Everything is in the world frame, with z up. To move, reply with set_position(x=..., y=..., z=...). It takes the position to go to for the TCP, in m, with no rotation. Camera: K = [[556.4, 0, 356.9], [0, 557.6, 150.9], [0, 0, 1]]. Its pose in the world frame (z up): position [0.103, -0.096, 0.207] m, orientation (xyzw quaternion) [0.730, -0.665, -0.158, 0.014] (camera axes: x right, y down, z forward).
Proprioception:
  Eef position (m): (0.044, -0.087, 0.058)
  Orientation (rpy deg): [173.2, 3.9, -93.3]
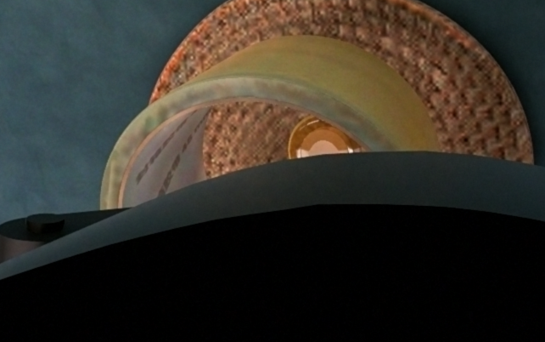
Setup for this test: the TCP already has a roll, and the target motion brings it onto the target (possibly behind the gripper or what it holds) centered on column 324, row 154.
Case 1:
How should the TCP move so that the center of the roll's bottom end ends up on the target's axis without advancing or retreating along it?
set_position(x=0.044, y=-0.087, z=0.058)
